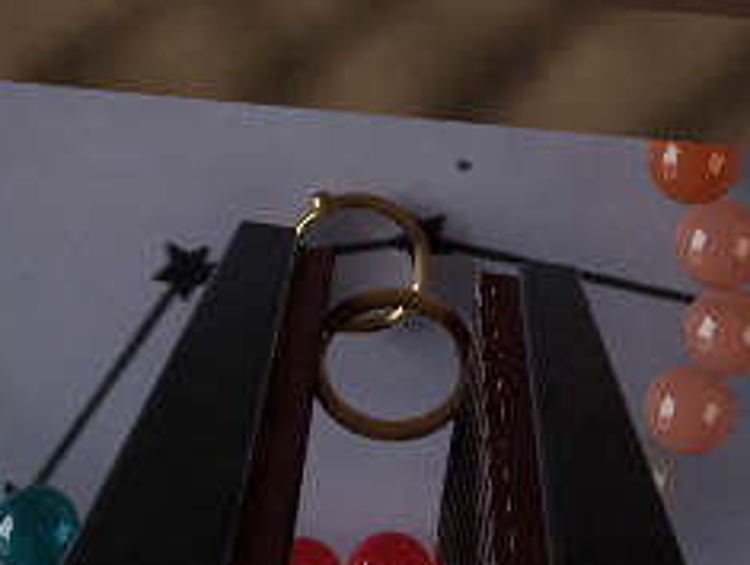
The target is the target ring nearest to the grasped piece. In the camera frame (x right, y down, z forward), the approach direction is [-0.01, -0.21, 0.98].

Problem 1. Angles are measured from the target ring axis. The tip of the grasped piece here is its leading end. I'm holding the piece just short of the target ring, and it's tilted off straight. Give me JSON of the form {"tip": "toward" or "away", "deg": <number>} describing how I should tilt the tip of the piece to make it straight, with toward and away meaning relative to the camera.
{"tip": "away", "deg": 7}
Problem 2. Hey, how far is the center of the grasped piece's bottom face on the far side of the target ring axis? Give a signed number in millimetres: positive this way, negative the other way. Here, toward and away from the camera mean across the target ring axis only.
0
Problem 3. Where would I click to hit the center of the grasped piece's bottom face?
[398, 356]
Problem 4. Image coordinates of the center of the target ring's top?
[353, 264]
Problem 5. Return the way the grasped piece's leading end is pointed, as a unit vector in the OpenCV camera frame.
[0.00, -0.33, 0.94]
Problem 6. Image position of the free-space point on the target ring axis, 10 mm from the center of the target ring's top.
[347, 306]
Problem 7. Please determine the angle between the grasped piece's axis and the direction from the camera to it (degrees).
30°
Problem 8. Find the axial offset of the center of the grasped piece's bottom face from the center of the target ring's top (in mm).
18 mm
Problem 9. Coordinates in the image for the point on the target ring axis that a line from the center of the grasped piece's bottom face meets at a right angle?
[341, 345]
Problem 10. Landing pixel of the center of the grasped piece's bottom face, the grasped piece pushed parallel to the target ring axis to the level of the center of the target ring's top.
[403, 273]
